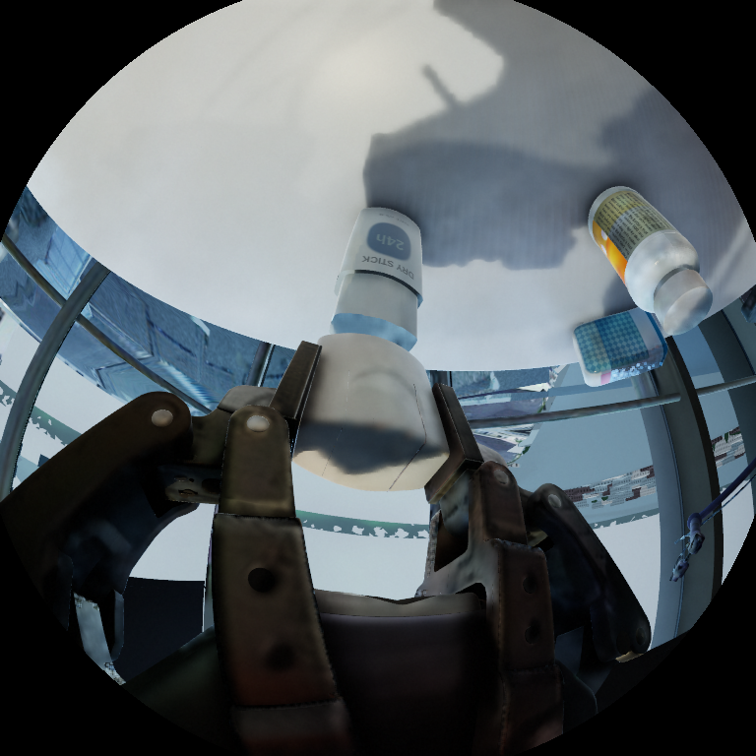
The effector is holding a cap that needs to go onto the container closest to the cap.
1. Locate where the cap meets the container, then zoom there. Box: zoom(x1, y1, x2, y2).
zoom(190, 270, 520, 600)
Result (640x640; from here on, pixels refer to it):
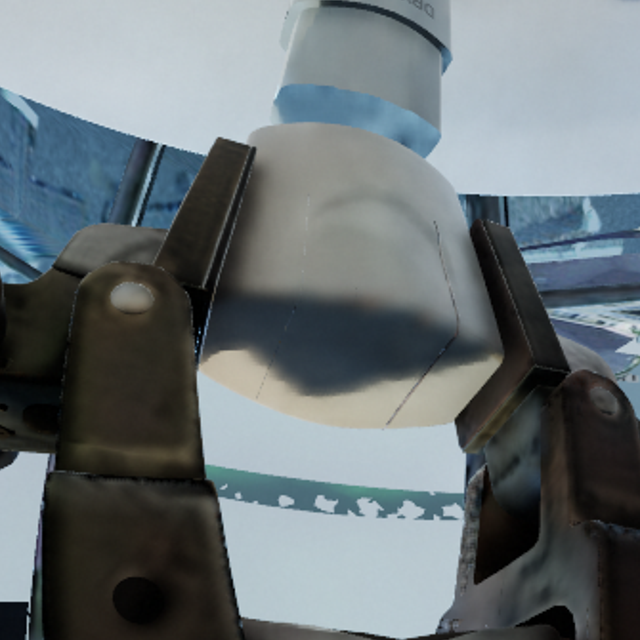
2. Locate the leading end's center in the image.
[345, 193]
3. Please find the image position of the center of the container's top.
[354, 129]
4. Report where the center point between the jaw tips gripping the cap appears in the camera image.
[352, 224]
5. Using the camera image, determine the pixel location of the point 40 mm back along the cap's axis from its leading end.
[345, 345]
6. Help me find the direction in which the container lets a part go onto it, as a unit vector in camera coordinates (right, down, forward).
[0.09, -0.86, 0.50]
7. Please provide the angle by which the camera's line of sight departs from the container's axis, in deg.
51.8°
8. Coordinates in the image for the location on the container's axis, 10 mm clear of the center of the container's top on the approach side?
[350, 164]
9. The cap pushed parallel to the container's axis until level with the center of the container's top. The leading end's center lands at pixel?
[356, 115]
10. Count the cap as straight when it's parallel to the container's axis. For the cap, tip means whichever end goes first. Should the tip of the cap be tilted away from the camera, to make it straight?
No
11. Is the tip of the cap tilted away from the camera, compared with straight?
Yes
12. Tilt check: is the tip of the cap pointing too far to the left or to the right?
left
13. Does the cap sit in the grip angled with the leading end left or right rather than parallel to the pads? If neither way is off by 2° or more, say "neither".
neither
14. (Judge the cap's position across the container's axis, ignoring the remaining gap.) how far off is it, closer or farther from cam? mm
closer, 5.0 mm
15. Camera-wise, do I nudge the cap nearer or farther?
farther
